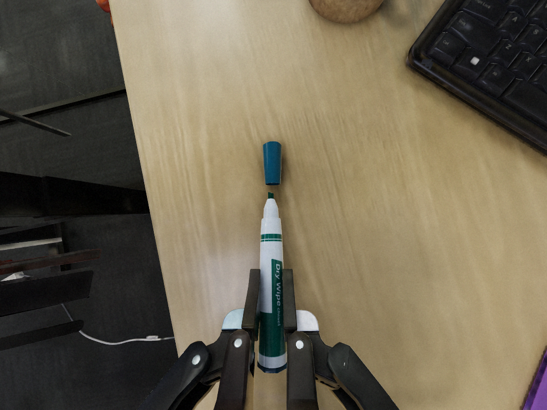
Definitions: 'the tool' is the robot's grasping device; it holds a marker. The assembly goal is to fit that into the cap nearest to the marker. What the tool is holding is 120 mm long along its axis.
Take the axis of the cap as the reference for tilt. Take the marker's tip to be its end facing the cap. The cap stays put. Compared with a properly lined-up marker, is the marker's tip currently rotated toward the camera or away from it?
The tip is rotated 15° away from the camera.

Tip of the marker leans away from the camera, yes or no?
Yes

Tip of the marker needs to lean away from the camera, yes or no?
No

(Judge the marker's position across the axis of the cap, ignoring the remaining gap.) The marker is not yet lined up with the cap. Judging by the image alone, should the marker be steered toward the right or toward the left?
Toward the right
